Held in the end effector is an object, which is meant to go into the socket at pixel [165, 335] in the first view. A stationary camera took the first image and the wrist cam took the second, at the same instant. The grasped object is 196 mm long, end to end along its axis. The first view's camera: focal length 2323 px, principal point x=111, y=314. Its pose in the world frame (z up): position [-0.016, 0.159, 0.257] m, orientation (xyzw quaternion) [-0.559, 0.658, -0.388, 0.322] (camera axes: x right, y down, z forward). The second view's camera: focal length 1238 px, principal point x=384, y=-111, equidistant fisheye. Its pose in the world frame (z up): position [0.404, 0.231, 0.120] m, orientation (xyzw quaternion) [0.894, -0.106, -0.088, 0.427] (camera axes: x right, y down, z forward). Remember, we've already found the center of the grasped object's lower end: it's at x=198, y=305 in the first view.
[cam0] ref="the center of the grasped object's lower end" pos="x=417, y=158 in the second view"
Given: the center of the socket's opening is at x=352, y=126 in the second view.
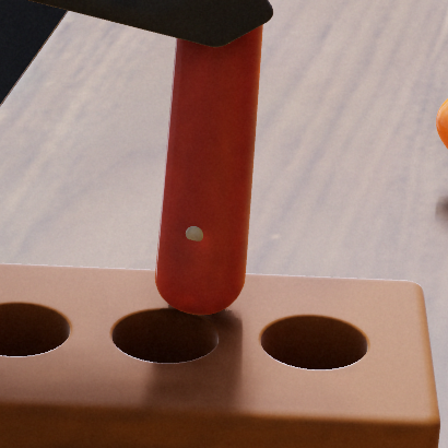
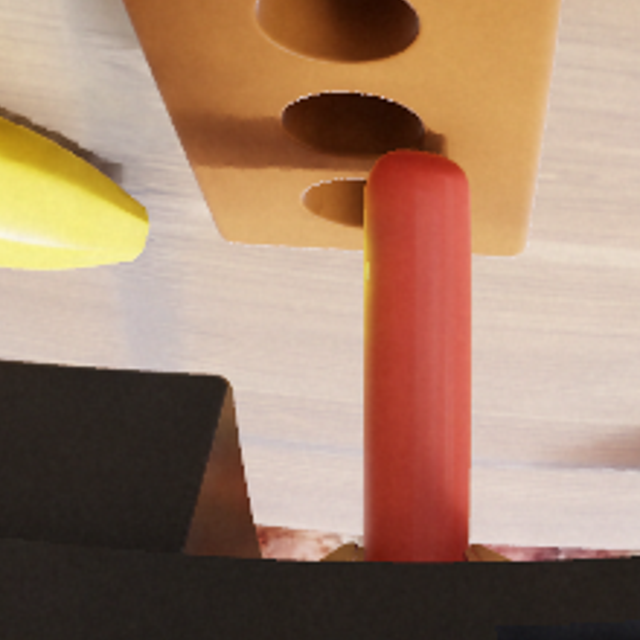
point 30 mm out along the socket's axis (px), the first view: x=168, y=192
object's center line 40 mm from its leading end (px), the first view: x=209, y=115
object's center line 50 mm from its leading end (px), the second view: x=386, y=504
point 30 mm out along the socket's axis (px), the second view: x=333, y=328
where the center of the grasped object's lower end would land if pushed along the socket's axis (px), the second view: x=418, y=147
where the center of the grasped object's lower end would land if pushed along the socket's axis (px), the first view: x=197, y=313
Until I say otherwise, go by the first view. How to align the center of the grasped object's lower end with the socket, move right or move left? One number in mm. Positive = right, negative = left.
-6.0
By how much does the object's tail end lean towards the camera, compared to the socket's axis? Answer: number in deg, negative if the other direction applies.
1.3
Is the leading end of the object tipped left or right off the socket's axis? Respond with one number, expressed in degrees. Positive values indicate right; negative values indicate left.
-1.3
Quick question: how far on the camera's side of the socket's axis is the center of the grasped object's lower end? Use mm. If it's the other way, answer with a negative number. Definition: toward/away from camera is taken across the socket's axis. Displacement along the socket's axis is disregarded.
-9.0
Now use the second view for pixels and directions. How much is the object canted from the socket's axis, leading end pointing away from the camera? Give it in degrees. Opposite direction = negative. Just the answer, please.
-1.4
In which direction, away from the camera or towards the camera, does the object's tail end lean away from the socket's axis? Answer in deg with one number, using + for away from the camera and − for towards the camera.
1.4
